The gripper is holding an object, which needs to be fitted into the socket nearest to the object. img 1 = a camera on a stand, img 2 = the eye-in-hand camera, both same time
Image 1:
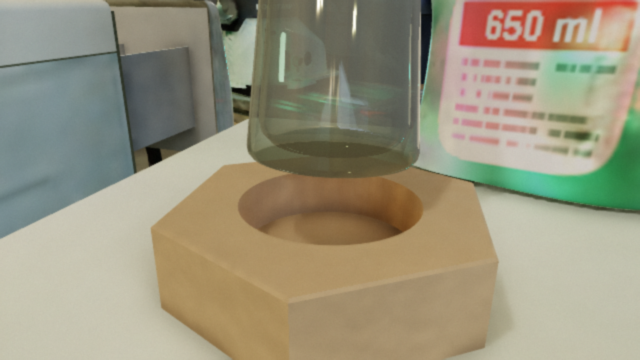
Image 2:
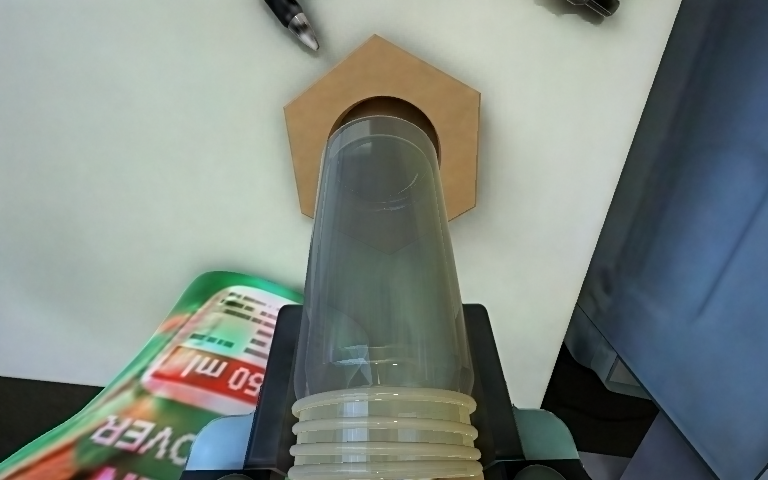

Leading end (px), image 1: (332, 162)
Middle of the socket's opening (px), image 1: (330, 201)
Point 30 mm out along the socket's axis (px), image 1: (331, 96)
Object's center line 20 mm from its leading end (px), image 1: (335, 94)
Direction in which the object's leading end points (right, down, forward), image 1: [-0.05, 0.98, -0.20]
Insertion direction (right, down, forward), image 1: [-0.01, 0.93, 0.36]
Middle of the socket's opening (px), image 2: (382, 158)
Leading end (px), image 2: (379, 162)
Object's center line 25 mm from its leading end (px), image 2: (380, 207)
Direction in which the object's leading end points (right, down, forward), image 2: [-0.02, -0.82, 0.58]
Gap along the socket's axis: 12 mm
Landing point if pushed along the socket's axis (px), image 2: (381, 157)
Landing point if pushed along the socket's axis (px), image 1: (331, 201)

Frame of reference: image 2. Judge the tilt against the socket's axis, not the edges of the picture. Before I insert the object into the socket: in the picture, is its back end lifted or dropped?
Dropped

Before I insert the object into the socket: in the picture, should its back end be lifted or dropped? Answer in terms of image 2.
Lifted

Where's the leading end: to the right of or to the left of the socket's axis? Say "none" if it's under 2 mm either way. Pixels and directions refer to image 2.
none
